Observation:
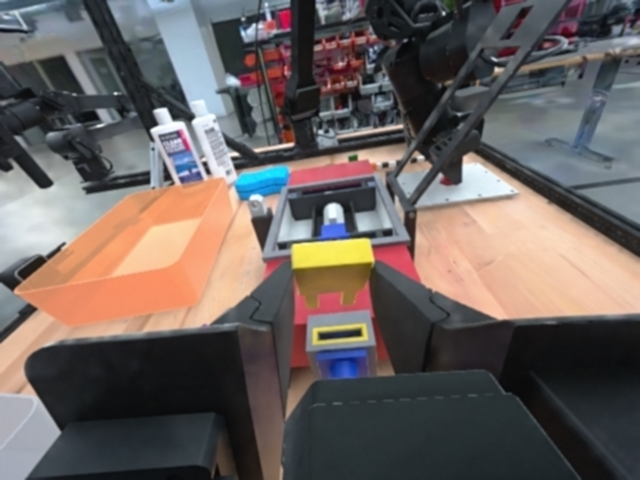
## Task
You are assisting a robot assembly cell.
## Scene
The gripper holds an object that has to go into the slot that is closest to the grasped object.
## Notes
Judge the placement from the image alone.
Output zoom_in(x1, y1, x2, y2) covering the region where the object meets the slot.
zoom_in(200, 150, 410, 360)
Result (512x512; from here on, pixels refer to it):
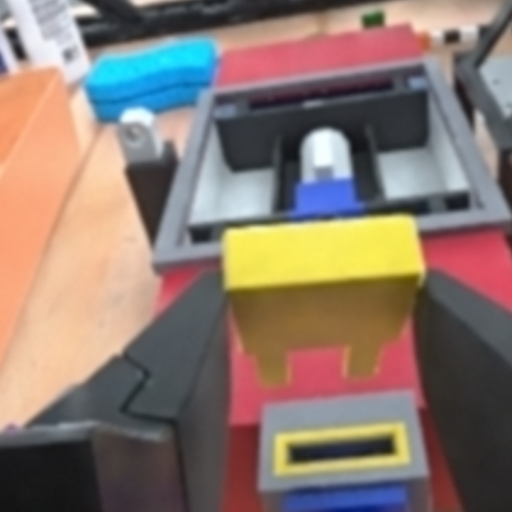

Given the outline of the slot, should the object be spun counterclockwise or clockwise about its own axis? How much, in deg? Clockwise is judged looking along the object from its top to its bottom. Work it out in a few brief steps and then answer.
Across its bottom, its midline runs from (263, 383) to (369, 374)
Matched to the slot, that would run from (263, 381) to (369, 377)
So it's rolled about 3° counterclockwise
Answer: clockwise, 3°

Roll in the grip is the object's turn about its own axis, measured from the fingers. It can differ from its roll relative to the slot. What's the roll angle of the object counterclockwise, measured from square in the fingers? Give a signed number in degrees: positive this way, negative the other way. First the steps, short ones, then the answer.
Across its bottom, its midline runs from (263, 383) to (369, 374)
Square in the fingers, that would run from (263, 382) to (369, 376)
So it's rolled about 2° counterclockwise
Answer: +2

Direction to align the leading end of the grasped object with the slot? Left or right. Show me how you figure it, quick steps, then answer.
Bottom at (316, 379), slot at (340, 448)
Gap along the axis ≈ 28.7 mm
Pushed straight in, it lands at (331, 455)
Its miss has a component of 9.6 px left
Scale that way ≈ 3.91 px/mm
Offset = 9.6 / 3.91 = 2.5 mm
Answer: right

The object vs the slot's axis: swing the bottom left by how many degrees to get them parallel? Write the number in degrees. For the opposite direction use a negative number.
-5

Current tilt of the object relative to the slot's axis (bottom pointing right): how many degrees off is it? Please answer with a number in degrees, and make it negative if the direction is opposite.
-5

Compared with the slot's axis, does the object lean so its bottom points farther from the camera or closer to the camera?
farther

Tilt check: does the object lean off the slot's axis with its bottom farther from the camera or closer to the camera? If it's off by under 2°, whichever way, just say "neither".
farther

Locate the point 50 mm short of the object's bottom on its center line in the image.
(320, 282)

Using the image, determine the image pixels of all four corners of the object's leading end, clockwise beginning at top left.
(263, 378), (368, 369), (369, 379), (263, 389)

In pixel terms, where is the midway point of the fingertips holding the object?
(319, 298)

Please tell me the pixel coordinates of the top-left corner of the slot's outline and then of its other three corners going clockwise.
(286, 442), (394, 432), (397, 454), (285, 464)

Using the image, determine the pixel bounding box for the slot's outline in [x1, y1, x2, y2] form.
[285, 432, 397, 464]

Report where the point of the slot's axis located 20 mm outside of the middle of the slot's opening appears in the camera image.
(330, 397)
